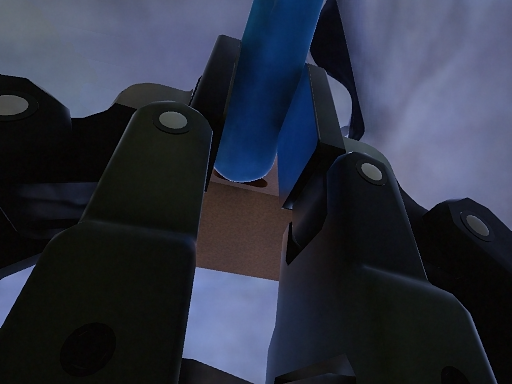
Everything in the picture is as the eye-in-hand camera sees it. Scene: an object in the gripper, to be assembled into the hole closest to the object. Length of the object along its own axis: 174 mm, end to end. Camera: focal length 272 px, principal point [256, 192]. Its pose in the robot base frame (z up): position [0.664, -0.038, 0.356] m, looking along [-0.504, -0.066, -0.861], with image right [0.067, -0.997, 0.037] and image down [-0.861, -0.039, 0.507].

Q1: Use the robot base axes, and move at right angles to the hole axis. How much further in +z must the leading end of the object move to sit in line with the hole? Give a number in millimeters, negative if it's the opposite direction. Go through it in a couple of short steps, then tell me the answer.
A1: Move right ≈ 2.5 mm, along [-0.20, -0.98, 0.10]
Move away from the camera ≈ 14.1 mm, along [-0.02, -0.10, -0.99]
z: 2.5 × 0.1 + 14.1 × -0.99 = -13.7 mm
Final answer: -13.7

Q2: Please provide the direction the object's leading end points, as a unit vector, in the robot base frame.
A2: [-0.94, 0.20, -0.26]

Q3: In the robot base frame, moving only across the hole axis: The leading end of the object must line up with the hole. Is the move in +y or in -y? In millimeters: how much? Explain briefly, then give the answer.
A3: Move right ≈ 2.5 mm, along [-0.20, -0.98, 0.10]
Move away from the camera ≈ 14.1 mm, along [-0.02, -0.10, -0.99]
y: 2.5 × -0.98 + 14.1 × -0.1 = -3.9 mm
Final answer: -y, 3.9 mm

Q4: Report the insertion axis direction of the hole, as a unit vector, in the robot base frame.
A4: [-0.98, 0.20, 0.00]

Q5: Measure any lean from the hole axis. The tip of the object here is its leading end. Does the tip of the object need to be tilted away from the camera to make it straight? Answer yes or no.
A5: no

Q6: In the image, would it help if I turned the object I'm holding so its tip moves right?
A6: Yes

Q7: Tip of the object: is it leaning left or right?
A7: Left.

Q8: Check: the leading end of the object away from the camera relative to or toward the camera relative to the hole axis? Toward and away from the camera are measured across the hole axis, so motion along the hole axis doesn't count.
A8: toward

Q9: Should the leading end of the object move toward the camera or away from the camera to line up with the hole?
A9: away

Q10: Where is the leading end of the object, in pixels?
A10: [234, 179]

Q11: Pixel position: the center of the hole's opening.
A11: [240, 177]

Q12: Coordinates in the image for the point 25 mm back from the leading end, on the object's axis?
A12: [250, 124]

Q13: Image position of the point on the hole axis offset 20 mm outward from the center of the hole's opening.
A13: [252, 135]

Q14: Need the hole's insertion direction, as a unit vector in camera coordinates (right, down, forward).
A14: [-0.26, 0.84, 0.48]

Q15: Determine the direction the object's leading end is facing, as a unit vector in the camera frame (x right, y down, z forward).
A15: [-0.27, 0.67, 0.69]

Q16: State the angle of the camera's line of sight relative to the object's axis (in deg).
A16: 47°

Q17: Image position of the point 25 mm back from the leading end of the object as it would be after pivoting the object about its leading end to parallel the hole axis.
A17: [250, 116]

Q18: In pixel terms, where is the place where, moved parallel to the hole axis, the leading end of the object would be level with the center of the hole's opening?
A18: [230, 191]
